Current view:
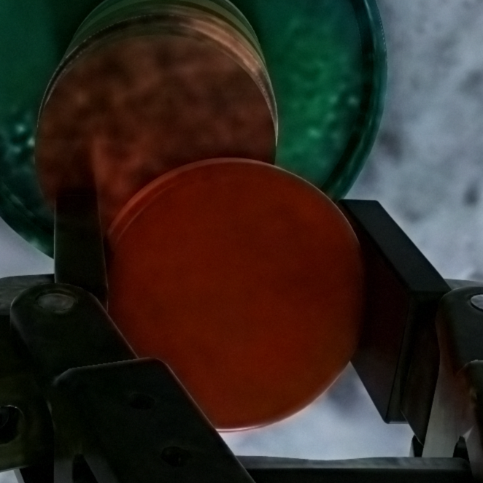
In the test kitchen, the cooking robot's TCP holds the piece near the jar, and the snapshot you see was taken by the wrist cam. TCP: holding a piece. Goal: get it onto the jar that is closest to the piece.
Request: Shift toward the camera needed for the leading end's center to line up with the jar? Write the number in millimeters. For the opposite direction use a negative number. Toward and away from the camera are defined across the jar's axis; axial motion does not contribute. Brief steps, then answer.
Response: Leading end at [221, 289], jar at [153, 155]
Gap along the axis ≈ 8.8 mm
Pushed straight on, it lands at [218, 266]
Its miss has a component of 115.5 px away from the camera
Scale that way ≈ 5.48 px/mm
Offset = 115.5 / 5.48 = 21.1 mm
=> 21.1
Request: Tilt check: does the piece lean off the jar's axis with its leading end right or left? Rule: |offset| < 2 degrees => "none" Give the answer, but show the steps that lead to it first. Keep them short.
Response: Leading end at [221, 289]
10 mm back along its center line: [232, 303]
If it were straight, that would be at [225, 318]
The difference has a component of 8.1 px right
At about 6.57 px/mm, that's 8.1 / 6.57 = 1.2 mm
Its back end leans asin(1.2 / 10) = 7° that way, so its leading end points left
=> left
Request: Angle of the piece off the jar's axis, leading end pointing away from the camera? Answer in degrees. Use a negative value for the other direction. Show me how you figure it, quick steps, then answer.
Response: Leading end at [221, 289]
10 mm back along its center line: [232, 303]
If it were straight, that would be at [225, 318]
The difference has a component of 13.5 px toward the camera
At about 5.7 px/mm, that's 13.5 / 5.7 = 2.4 mm
Its back end leans asin(2.4 / 10) = 14° that way, so its leading end points away from the camera
=> 14
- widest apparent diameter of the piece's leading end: 267 px
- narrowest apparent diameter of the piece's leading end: 252 px
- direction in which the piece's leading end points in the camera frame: [0.01, -0.19, 0.98]
